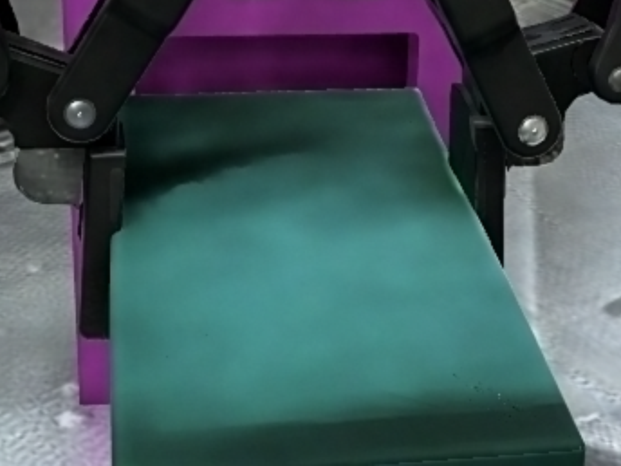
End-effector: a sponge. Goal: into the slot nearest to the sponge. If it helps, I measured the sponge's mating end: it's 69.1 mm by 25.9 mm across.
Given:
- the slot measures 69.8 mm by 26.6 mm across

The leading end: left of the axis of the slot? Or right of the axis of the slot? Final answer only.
left

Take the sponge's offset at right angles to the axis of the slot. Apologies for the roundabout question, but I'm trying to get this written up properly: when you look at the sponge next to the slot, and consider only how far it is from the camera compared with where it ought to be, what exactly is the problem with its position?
It's too far from the camera

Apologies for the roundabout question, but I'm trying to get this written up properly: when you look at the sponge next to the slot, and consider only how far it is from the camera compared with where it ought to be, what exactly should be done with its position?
Move it closer to the camera

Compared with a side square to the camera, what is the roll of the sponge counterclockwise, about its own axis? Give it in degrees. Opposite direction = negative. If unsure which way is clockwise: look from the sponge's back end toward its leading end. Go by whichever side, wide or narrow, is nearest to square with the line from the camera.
-11.1

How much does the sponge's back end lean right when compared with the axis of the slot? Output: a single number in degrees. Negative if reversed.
0.0

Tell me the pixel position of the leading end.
[269, 139]

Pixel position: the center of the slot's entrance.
[278, 83]

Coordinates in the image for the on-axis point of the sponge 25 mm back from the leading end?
[280, 192]

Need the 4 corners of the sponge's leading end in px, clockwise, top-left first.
[115, 92], [419, 82], [413, 180], [118, 194]

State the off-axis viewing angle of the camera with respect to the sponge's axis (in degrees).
27.6

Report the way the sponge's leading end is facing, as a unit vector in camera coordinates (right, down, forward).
[-0.19, -0.38, 0.90]

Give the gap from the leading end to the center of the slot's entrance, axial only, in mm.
25.3

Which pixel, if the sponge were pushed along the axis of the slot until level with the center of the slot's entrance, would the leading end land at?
[258, 91]

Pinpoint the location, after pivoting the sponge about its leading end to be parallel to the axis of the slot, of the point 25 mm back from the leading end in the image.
[280, 194]
